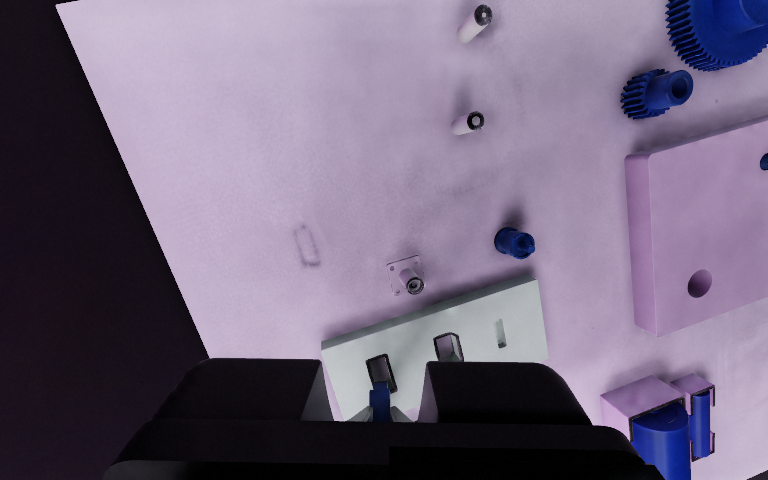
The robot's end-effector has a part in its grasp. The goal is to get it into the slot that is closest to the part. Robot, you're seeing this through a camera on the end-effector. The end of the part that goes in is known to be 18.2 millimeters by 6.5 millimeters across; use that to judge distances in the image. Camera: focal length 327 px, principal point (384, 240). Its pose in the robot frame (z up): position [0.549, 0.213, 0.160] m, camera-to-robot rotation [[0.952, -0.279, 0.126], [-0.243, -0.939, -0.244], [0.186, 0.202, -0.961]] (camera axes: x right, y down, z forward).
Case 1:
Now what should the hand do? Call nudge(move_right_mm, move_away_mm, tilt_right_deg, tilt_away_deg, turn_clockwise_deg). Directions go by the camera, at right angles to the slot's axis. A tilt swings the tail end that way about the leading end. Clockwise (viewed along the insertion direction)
nudge(2.7, -8.5, 10, 8, -9)
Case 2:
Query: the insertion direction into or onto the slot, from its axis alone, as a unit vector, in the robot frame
[0.00, 0.00, -1.00]
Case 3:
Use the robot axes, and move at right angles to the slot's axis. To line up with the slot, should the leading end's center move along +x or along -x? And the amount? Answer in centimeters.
+x, 0.27 cm
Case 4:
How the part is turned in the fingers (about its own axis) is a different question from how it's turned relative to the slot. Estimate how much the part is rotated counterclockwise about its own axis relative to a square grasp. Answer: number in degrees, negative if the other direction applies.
7
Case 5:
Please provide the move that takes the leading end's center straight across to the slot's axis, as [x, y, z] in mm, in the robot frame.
[2.7, 8.5, 0.0]
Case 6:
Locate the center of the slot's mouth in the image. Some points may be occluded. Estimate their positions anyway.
(381, 376)
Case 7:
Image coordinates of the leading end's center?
(382, 398)
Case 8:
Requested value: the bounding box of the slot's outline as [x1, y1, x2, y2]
[368, 356, 394, 395]
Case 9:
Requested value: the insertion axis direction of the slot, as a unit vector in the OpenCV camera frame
[-0.19, -0.20, 0.96]
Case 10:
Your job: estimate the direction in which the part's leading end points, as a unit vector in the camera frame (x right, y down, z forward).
[0.02, -0.12, 0.99]
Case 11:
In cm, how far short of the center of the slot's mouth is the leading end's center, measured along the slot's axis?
0.51 cm
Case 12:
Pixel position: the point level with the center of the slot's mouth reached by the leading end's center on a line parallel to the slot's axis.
(380, 391)
